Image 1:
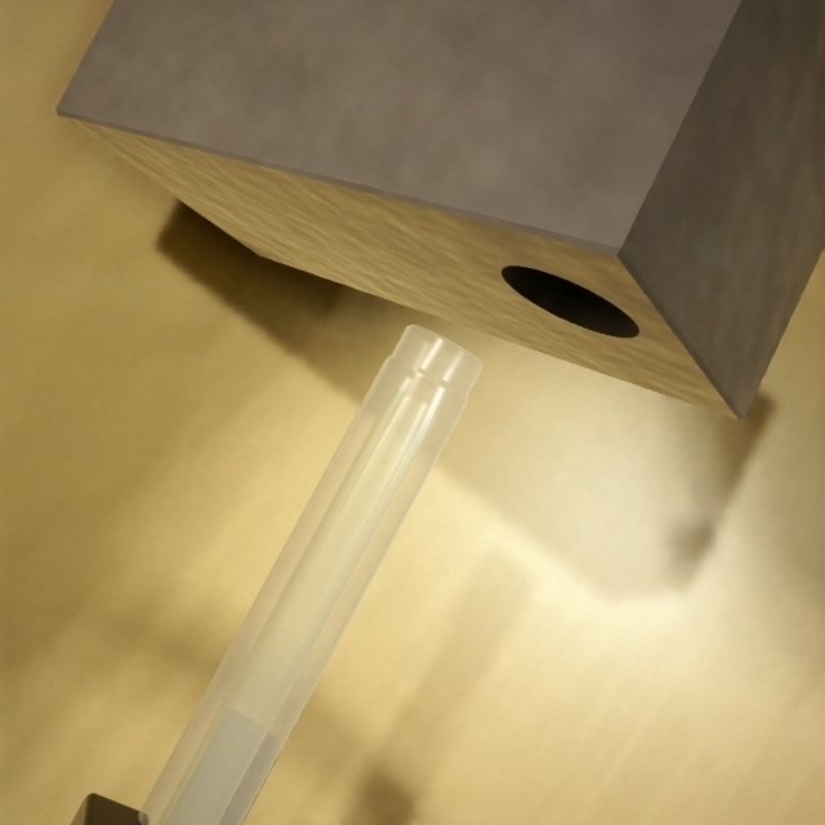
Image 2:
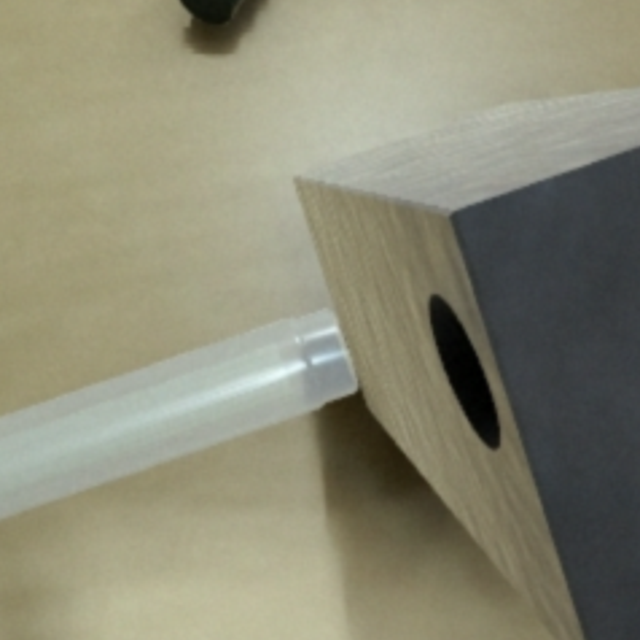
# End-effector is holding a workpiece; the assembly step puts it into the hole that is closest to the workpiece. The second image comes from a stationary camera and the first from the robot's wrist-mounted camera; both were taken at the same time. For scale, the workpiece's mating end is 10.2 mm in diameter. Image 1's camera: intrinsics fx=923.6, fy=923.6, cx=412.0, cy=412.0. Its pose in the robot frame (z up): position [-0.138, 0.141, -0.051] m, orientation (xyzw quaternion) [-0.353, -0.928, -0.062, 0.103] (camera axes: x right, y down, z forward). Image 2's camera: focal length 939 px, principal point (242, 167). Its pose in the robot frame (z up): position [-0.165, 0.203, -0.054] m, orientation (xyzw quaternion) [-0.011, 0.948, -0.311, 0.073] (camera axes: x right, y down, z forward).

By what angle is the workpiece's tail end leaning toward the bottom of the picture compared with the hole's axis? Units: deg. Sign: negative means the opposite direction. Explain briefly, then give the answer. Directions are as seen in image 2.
Leading end at (344, 348)
30 mm back along its center line: (85, 438)
If it were straight, that would be at (84, 441)
The difference has a component of 3.2 px toward the top of the picture
At about 9.48 px/mm, that's 3.2 / 9.48 = 0.3 mm
Its tail end leans asin(0.3 / 30) = 1° that way, so its leading end points toward the bottom of the picture
Answer: -1
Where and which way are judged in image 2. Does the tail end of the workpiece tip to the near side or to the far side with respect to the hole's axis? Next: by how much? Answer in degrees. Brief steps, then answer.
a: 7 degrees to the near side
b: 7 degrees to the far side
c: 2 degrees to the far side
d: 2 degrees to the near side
Leading end at (344, 348)
30 mm back along its center line: (85, 438)
If it were straight, that would be at (84, 441)
The difference has a component of 1.9 px to the far side
At about 1.54 px/mm, that's 1.9 / 1.54 = 1.2 mm
Its tail end leans asin(1.2 / 30) = 2° that way, so its leading end points to the near side
Answer: c
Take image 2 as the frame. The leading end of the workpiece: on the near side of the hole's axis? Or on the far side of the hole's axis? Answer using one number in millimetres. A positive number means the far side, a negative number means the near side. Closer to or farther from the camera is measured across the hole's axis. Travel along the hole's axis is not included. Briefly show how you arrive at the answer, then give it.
Image 2: leading end at (344, 348), hole at (462, 370)
Image 1: leading end at (446, 344), hole at (569, 303)
Let g be the gap along the axis, d the offset away from image 2's camera, and s the offset downward in image 2
s ≈ -6.2 mm
In image 2 it looks 11.1 mm out along the axis: 0.97 g + 0.22 d + 0.01 s = 11.1
In image 1 it looks -10.1 mm across the axis (right is positive): -0.67 d + 0.74 s = -10.1
Solving: g = 9.6 mm, d = 8.2 mm
Answer: 8.2
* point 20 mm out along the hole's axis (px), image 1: (487, 469)
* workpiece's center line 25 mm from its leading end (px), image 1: (338, 544)
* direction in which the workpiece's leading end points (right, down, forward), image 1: [0.47, -0.88, 0.04]
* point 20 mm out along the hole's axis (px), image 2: (276, 438)
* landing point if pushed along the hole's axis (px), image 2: (424, 320)
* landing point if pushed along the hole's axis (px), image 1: (484, 268)
